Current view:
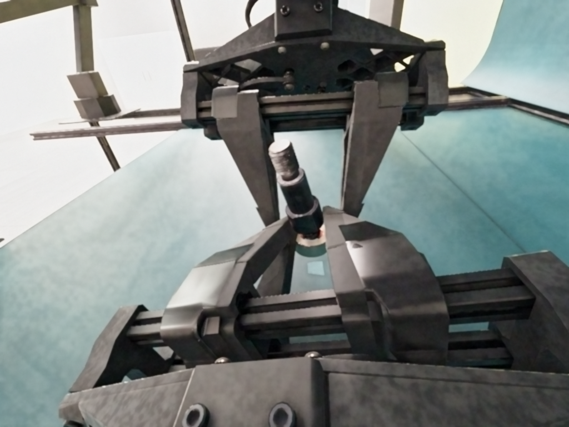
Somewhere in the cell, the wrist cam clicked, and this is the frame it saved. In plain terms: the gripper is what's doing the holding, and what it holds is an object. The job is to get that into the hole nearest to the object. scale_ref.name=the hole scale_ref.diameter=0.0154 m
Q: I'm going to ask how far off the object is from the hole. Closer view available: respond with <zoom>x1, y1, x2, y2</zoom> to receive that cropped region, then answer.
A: <zoom>250, 170, 350, 270</zoom>
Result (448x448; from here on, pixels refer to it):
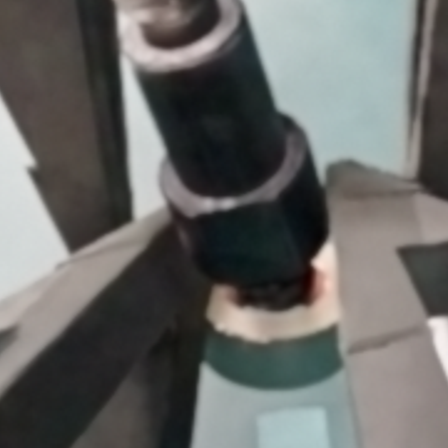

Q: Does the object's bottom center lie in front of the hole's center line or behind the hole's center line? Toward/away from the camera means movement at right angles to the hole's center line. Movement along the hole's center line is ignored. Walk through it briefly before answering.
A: Bottom at [277, 285], hole at [273, 282]
Gap along the axis ≈ 2.3 mm
Pushed straight in, it lands at [278, 298]
Its miss has a component of 15.7 px toward the viewer
Scale that way ≈ 4.36 px/mm
Offset = 15.7 / 4.36 = 3.6 mm
So: In front

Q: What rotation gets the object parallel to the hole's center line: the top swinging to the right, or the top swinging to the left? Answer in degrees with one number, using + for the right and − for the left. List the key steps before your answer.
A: Bottom at [277, 285]
30 mm back along its center line: [223, 138]
If it were straight, that would be at [272, 104]
The difference has a component of 49.3 px to the left
At about 7.91 px/mm, that's 49.3 / 7.91 = 6.2 mm
Its top leans asin(6.2 / 30) = 12° that way, so its bottom points to the right
So: 12

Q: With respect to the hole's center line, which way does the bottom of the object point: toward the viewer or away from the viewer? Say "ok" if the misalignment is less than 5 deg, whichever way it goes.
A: Away
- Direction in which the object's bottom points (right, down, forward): [0.30, 0.67, 0.68]
